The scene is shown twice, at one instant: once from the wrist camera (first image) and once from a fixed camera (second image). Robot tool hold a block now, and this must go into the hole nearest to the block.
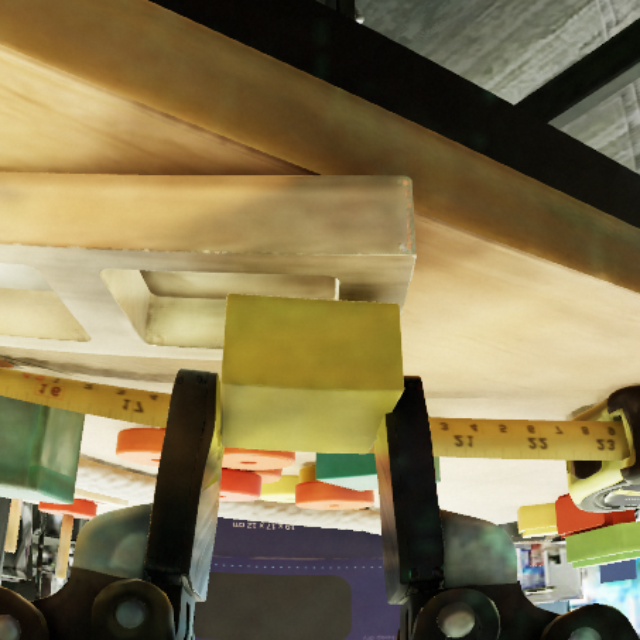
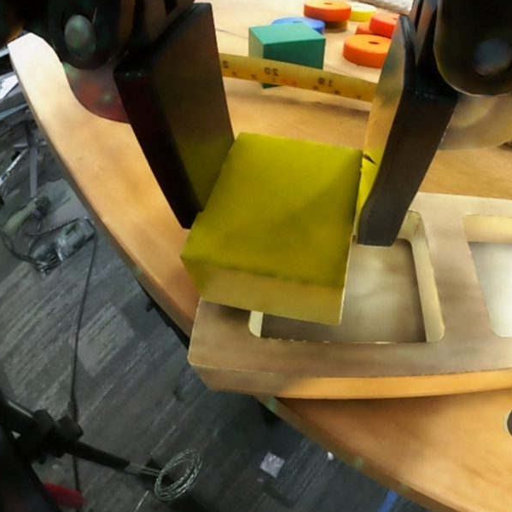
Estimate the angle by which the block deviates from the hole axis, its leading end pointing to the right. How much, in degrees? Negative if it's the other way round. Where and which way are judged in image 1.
0

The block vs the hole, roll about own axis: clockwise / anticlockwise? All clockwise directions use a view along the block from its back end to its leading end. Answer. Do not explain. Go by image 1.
Clockwise

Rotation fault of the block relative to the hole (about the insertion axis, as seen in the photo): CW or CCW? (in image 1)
CW

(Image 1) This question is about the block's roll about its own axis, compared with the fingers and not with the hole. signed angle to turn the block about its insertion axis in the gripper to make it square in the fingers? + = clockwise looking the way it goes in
-6°

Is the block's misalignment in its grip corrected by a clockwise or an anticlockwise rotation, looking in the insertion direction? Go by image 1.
Anticlockwise

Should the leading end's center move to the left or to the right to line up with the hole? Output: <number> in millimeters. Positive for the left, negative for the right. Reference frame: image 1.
14

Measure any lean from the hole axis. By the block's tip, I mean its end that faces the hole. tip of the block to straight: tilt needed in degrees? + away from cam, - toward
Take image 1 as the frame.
-7°

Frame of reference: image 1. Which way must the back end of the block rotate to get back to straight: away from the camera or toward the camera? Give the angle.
Away from the camera, 7°
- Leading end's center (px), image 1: (304, 341)
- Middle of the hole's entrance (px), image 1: (228, 315)
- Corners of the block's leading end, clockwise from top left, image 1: (227, 291), (400, 301), (366, 379), (224, 372)
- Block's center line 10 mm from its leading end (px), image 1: (303, 392)
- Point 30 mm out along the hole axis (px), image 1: (219, 477)
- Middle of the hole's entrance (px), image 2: (347, 264)
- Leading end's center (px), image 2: (285, 245)
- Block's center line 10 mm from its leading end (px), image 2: (281, 216)
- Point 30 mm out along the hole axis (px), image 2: (362, 153)
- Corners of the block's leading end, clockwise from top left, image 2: (246, 181), (358, 198), (339, 326), (201, 301)
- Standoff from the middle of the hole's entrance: 5 mm
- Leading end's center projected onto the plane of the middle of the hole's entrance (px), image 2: (286, 258)
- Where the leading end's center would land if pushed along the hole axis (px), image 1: (304, 317)
